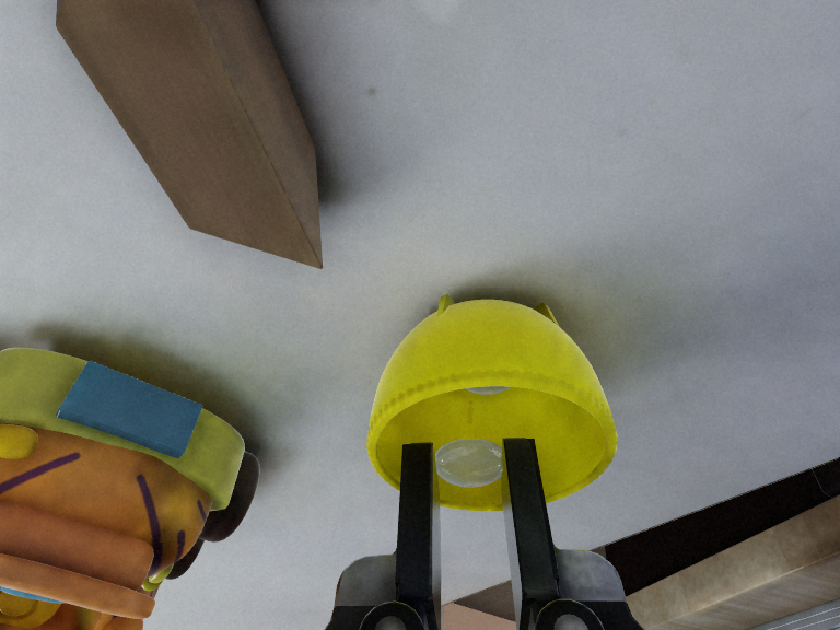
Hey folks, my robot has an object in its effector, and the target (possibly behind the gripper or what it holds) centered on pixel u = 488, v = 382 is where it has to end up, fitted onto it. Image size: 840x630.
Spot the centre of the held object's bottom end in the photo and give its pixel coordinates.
[470, 452]
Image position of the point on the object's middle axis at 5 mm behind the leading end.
[471, 471]
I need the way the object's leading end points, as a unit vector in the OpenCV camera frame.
[0.02, -0.78, 0.63]
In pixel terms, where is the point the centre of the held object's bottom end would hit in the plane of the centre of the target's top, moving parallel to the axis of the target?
[468, 392]
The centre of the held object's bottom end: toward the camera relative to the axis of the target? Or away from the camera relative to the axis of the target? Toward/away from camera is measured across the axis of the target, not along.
Away
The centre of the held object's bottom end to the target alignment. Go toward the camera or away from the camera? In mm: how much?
Toward, 4.0 mm
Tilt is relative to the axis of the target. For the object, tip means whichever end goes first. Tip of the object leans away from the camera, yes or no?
No
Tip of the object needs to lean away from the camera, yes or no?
Yes
